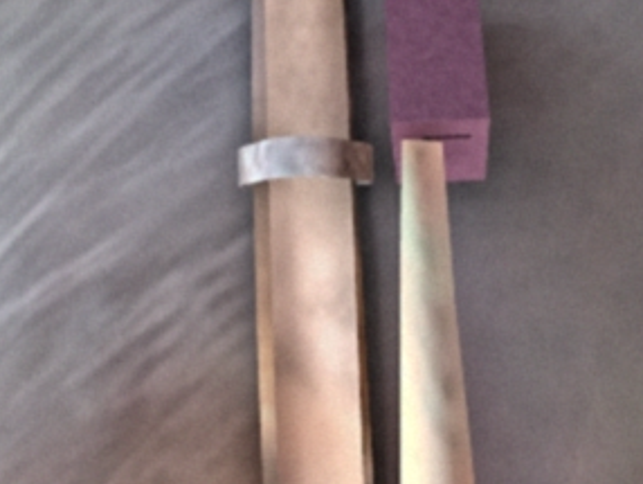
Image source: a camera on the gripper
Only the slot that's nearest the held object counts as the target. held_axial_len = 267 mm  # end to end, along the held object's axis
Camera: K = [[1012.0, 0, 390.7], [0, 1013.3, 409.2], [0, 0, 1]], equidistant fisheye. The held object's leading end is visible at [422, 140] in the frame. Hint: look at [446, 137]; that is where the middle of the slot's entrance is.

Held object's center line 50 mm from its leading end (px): [429, 286]
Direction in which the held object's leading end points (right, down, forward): [-0.02, -0.92, 0.39]
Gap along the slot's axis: 1.1 mm
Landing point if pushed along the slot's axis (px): [421, 137]
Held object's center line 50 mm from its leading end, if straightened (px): [430, 298]
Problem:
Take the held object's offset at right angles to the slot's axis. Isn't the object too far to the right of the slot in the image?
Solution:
No
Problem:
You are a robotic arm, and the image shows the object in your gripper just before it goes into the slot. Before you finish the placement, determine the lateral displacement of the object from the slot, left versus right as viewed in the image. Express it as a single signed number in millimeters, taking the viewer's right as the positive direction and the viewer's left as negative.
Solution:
-7.3 mm
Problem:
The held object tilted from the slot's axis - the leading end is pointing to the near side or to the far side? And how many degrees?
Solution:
Far side, 9°
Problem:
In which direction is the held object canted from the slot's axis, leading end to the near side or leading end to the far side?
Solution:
Far side
